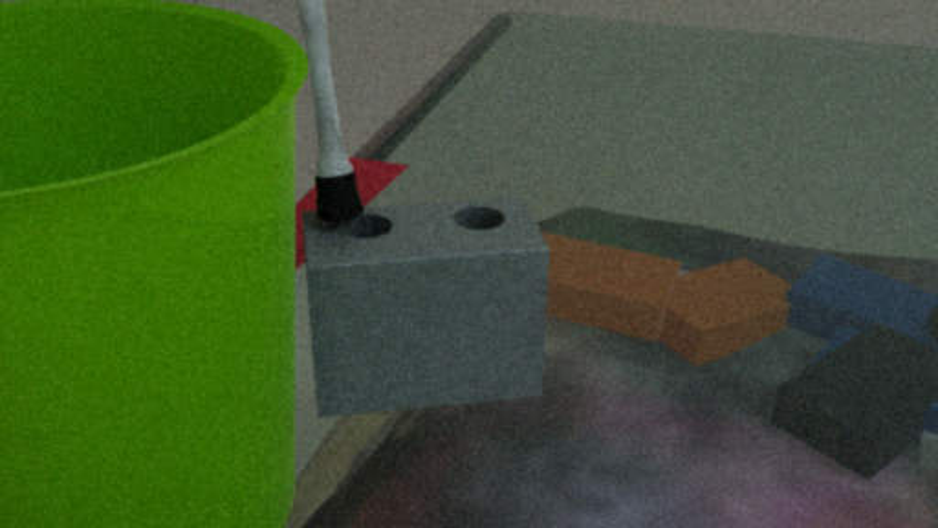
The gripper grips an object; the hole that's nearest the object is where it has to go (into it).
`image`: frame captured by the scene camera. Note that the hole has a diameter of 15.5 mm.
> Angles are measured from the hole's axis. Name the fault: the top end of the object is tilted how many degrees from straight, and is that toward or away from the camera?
13 degrees away from the camera
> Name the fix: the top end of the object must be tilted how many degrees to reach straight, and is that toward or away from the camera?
13 degrees toward the camera
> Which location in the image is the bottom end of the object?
[340, 215]
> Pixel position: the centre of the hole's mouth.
[366, 225]
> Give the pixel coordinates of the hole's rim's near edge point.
[366, 238]
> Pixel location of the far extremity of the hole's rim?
[365, 214]
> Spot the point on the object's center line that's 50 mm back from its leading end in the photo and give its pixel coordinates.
[316, 43]
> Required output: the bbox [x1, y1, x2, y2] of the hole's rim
[339, 214, 392, 238]
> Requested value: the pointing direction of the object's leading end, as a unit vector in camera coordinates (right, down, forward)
[0.10, 0.95, 0.29]
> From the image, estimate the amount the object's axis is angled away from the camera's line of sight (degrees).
77°
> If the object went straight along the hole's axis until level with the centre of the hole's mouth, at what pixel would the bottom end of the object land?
[341, 224]
